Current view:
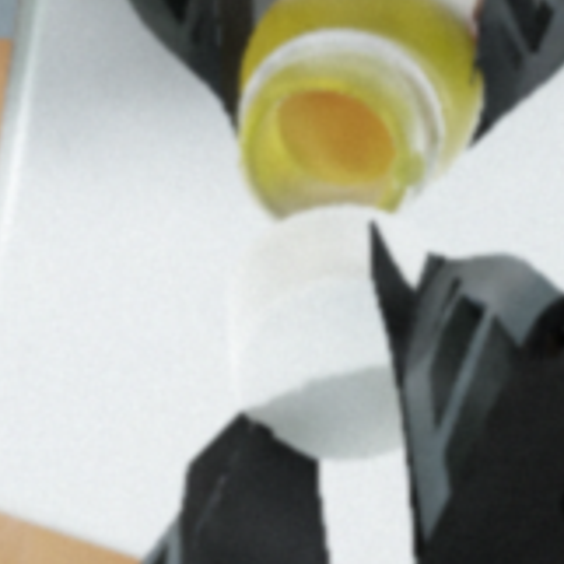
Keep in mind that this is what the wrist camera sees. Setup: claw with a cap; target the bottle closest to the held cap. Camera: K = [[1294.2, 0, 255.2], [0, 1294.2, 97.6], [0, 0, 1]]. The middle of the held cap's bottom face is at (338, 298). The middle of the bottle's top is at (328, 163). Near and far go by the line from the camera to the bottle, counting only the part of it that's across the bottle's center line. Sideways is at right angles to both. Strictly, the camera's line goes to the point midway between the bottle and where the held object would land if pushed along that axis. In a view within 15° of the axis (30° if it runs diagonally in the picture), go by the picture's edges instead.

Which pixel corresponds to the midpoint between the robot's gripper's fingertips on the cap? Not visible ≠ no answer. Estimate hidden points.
(350, 309)

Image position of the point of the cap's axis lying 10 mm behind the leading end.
(345, 343)

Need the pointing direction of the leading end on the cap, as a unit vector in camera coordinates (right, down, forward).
[-0.04, -0.47, 0.88]

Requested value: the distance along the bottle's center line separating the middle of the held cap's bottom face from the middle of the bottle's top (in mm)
10.6

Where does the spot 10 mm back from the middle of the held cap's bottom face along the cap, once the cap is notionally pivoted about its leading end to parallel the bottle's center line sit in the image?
(326, 330)

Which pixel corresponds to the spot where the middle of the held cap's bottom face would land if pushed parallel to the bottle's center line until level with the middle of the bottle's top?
(350, 266)

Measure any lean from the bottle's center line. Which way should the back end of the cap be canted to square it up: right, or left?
It should be canted left.

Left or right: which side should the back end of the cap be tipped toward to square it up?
Left

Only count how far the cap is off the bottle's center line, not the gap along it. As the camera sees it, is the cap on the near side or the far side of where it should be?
the far side

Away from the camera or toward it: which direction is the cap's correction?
Toward the camera.

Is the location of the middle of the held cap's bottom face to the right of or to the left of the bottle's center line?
Right

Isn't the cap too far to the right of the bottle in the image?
Yes

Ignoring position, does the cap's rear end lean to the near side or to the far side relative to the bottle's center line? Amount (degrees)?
5 degrees to the far side

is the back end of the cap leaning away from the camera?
yes
